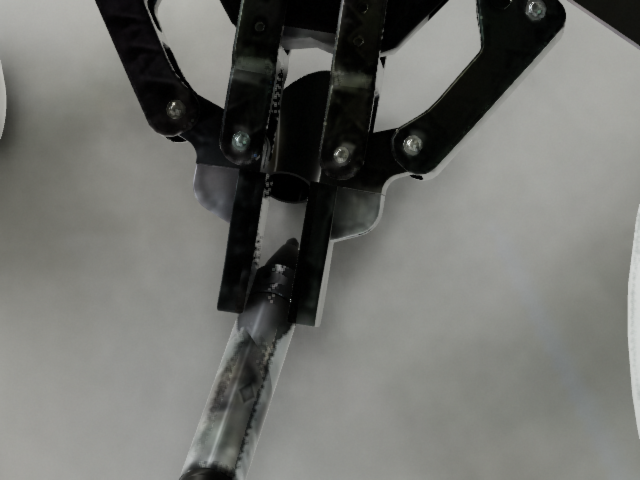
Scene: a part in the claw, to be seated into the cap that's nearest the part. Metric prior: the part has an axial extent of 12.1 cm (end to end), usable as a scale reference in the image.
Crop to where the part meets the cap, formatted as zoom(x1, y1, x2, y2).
zoom(220, 130, 410, 320)
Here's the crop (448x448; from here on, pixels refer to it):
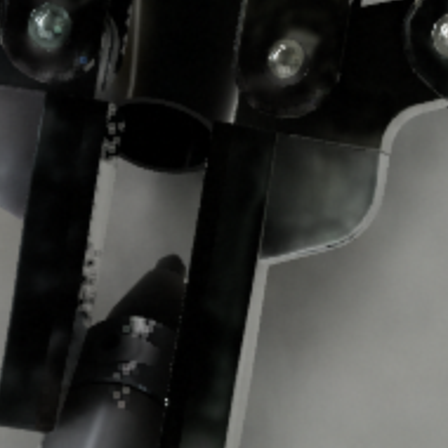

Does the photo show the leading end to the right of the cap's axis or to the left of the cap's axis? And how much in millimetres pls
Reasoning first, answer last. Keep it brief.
Leading end at (174,257), cap at (159,135)
Gap along the axis ≈ 16.6 mm
Pushed straight in, it lands at (202,142)
Its miss has a component of 43.6 px to the right
Scale that way ≈ 8.36 px/mm
Offset = 43.6 / 8.36 = 5.2 mm
So: 5.2 mm right

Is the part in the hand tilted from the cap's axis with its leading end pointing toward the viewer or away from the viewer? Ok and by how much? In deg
22 degrees away

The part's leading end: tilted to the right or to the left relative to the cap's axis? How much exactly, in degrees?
3 degrees right
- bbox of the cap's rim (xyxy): [103, 102, 215, 168]
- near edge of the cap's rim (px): (166,104)
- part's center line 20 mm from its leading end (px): (142,353)
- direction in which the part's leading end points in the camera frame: [0.18, -0.55, 0.81]
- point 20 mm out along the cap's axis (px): (125,273)
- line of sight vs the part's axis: 36 degrees
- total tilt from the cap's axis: 23 degrees
